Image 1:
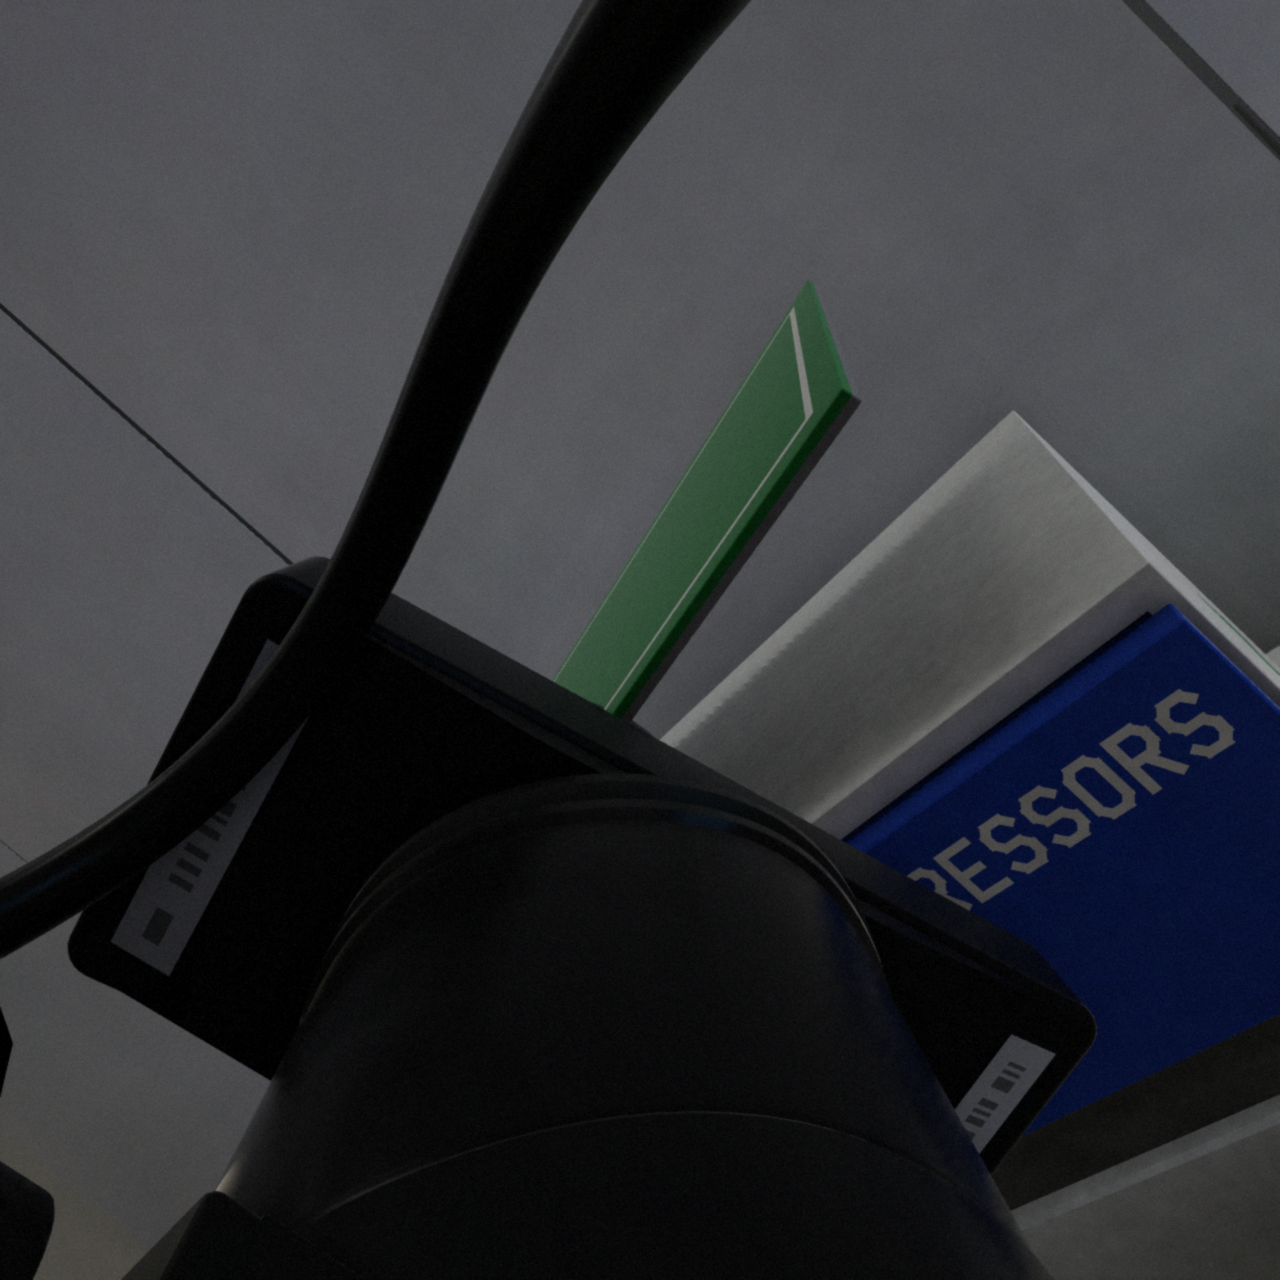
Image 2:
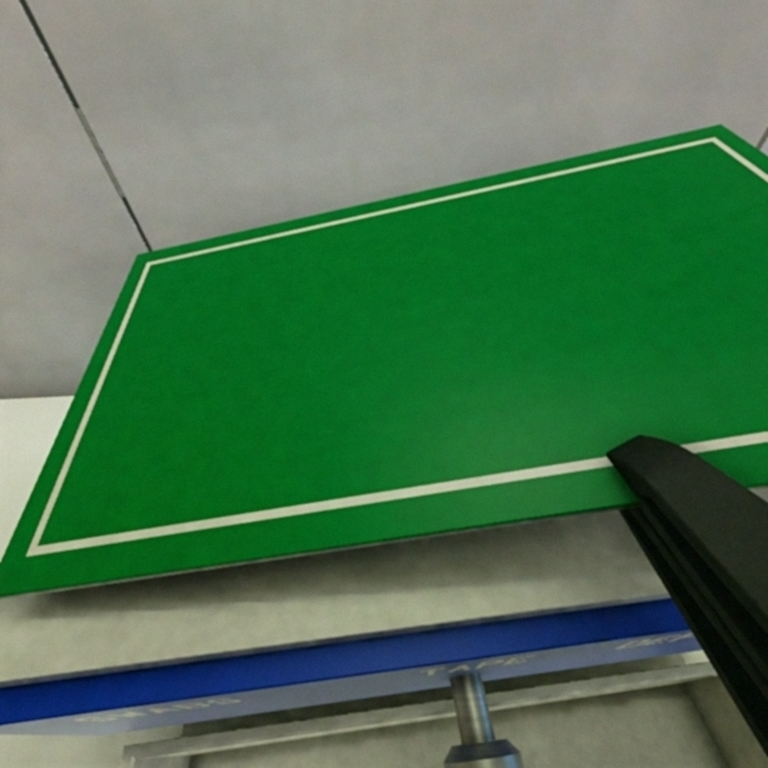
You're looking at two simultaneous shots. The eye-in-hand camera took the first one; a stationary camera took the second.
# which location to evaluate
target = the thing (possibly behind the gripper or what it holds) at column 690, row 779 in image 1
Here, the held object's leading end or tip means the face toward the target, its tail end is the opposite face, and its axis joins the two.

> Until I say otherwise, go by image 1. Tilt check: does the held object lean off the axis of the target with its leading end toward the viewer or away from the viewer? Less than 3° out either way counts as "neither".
away
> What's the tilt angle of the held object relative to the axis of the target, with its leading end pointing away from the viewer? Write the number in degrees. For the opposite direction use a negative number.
4
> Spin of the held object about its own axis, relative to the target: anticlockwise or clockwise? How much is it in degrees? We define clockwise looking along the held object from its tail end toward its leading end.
clockwise, 1°
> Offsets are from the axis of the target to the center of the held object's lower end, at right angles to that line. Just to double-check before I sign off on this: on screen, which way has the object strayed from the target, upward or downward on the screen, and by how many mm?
Downward, 3 mm
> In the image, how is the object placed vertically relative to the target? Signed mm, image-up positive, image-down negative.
-3 mm
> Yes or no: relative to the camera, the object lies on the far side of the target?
No
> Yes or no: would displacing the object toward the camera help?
No
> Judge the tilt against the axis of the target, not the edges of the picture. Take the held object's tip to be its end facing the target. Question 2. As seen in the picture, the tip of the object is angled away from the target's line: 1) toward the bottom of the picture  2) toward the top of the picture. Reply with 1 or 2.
2
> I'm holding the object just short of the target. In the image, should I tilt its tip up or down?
Down
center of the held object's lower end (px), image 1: [584, 699]
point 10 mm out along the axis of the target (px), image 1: [666, 756]
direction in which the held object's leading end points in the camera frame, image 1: [0.86, 0.49, 0.15]
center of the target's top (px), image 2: [420, 381]
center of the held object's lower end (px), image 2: [440, 313]
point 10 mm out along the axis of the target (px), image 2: [421, 363]
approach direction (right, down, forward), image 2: [0.03, 0.70, 0.71]
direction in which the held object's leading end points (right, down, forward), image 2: [0.17, 0.54, 0.83]
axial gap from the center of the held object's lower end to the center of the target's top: 40 mm
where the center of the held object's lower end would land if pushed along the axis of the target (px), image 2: [432, 400]
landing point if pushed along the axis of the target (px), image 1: [689, 792]
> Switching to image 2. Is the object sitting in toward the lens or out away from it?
in
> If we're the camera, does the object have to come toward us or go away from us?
away from us
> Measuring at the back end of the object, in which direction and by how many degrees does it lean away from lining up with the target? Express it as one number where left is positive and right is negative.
+6°
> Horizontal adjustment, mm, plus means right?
-5 mm
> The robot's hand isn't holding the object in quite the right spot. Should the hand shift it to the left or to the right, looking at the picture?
It should shift it to the left.
